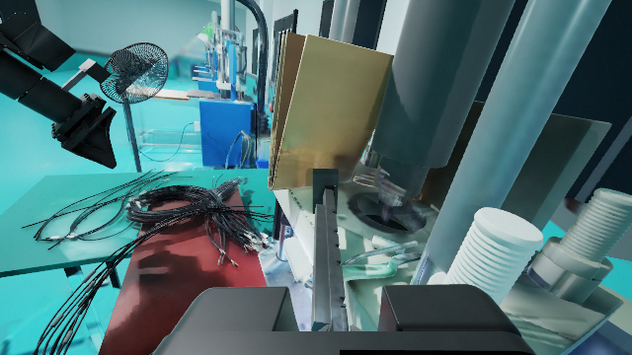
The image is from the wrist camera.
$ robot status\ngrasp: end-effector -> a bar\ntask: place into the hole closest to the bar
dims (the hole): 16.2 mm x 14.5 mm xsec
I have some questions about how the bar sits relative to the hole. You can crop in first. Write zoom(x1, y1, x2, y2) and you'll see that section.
zoom(270, 140, 370, 240)
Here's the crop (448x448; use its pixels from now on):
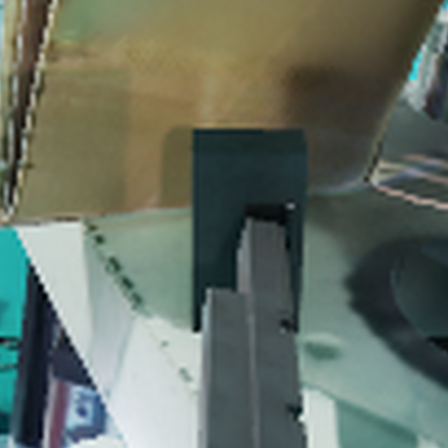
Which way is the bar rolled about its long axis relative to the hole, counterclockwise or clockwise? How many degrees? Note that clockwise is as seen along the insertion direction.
Unclear from this view: probably between 17.0° clockwise and 11.0° counterclockwise. I'd look again from closer, or from another side.
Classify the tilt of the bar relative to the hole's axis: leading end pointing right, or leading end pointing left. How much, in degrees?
Right, 0.8°
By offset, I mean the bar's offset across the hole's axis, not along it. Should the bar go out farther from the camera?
Yes
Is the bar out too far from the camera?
No
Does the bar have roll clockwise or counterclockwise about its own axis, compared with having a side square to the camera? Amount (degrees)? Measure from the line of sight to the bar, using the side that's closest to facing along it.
Hard to tell from this view: probably between 21.0° clockwise and 7.0° counterclockwise. A closer look or another angle would help.
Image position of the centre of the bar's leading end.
(260, 240)
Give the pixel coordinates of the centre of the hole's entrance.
(267, 228)
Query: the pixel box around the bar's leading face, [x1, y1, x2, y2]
[237, 217, 284, 262]
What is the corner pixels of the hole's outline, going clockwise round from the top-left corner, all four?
(245, 204), (291, 205), (289, 251), (244, 250)
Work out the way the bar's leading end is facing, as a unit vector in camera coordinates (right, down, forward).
[0.01, -0.42, 0.91]
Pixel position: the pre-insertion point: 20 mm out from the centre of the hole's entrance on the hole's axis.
(271, 259)
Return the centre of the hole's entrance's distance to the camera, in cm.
33.1 cm
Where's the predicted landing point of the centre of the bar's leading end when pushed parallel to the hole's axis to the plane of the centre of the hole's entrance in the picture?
(258, 221)
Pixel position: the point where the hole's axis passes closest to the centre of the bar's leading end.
(269, 247)
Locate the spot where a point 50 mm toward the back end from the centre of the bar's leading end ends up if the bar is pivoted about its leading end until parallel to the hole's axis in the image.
(269, 332)
